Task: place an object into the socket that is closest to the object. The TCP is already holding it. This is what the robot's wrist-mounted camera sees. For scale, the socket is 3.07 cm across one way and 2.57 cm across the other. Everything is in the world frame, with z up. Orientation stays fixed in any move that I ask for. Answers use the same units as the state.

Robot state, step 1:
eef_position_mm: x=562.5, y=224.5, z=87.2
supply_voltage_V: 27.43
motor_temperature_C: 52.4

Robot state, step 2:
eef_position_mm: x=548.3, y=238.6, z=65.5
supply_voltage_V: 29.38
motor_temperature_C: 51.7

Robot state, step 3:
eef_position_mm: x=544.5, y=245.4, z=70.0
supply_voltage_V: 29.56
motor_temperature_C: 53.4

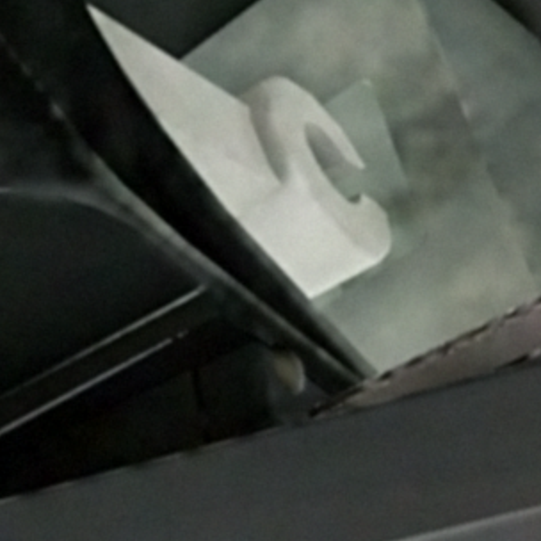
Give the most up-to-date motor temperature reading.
53.4 C
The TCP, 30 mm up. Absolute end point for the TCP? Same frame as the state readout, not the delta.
x=544.5, y=245.4, z=100.0
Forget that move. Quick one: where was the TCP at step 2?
x=548.3, y=238.6, z=65.5
